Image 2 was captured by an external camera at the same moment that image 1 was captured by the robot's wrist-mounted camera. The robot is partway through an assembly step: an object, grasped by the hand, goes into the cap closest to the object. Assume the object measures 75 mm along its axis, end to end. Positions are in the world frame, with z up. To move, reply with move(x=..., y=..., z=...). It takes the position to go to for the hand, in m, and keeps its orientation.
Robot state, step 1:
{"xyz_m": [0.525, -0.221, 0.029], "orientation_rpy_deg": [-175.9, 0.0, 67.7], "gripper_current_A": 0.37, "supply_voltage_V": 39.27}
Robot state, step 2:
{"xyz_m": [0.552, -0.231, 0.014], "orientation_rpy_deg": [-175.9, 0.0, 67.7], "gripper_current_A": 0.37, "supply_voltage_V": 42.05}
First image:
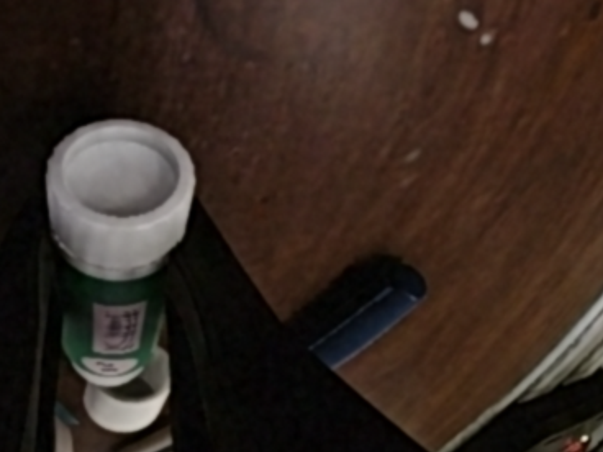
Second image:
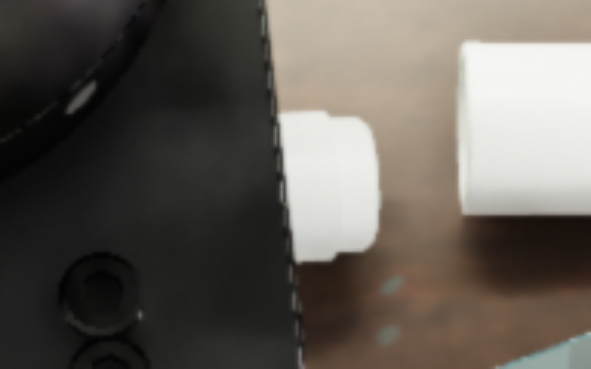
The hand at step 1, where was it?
[0.525, -0.221, 0.029]
